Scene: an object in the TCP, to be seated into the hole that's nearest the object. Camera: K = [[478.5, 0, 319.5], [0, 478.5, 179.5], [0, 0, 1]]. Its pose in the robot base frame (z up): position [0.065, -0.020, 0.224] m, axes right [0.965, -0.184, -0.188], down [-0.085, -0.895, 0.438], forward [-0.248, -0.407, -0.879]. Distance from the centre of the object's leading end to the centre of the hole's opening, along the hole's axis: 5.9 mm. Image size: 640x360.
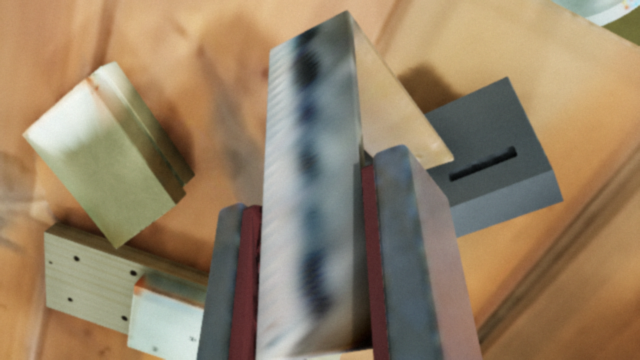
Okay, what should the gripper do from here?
Twist the object 6° counterclockwise, as seen from its rear end. Move the object 14.5 mm right and 5.8 mm closer to the camera. Then slide it straight in.
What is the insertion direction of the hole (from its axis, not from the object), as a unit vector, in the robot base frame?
[0.27, -0.79, -0.55]
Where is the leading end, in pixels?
[423, 167]
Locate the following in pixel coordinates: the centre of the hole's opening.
[481, 164]
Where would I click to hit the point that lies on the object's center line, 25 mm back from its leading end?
[387, 124]
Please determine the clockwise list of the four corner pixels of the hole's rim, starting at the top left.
[446, 172], [513, 145], [518, 155], [450, 182]
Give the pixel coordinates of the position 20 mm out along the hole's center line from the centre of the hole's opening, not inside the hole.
[461, 128]
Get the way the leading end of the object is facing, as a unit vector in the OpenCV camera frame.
[0.53, 0.44, 0.73]
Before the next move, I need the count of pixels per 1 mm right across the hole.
3.6
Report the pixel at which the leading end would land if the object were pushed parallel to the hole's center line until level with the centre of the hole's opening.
[429, 176]
